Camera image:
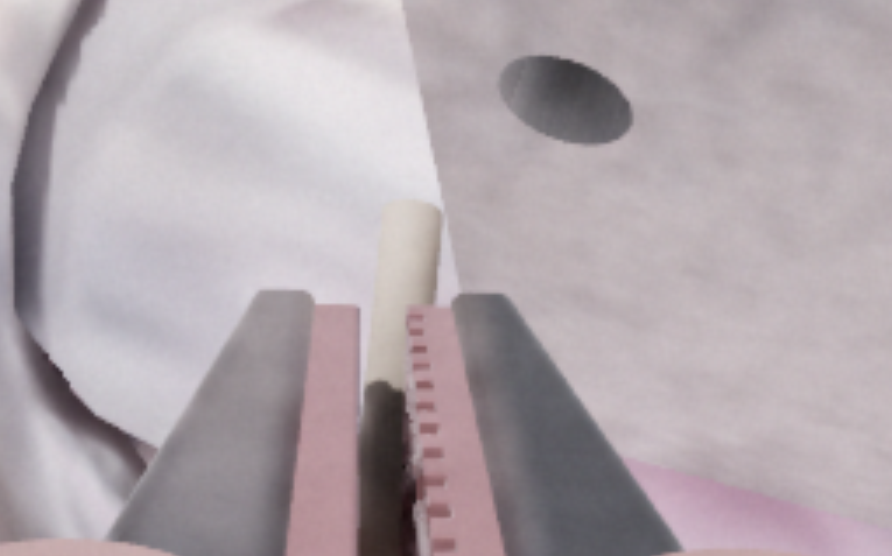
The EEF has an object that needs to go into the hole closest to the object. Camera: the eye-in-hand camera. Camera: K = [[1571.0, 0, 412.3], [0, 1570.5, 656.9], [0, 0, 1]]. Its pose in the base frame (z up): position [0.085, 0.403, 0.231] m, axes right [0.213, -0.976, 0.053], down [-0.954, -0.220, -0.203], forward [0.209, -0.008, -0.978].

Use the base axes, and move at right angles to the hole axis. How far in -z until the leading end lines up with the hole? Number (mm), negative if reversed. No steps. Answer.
-9.3
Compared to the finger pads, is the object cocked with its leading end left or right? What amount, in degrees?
right, 5°
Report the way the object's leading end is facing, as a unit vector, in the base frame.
[0.99, 0.12, 0.01]
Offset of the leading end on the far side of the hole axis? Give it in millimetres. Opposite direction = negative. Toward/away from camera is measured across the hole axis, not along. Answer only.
10.0
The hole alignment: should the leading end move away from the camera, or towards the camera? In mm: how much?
towards, 10.0 mm
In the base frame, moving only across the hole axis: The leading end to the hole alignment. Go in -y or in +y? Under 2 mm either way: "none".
-y
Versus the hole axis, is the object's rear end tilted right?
yes
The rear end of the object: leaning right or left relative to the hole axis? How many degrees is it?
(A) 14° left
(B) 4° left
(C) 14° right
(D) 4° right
C
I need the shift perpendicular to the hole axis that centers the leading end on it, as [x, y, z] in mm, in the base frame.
[-1.0, -8.4, 9.3]
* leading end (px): (412, 214)
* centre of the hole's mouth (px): (564, 102)
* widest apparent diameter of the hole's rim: 140 px
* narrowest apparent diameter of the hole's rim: 79 px
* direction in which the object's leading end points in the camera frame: [0.09, -0.98, 0.20]
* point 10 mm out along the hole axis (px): (520, 221)
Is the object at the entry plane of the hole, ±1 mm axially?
no
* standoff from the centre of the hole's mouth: 7.5 mm
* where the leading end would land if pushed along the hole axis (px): (444, 131)
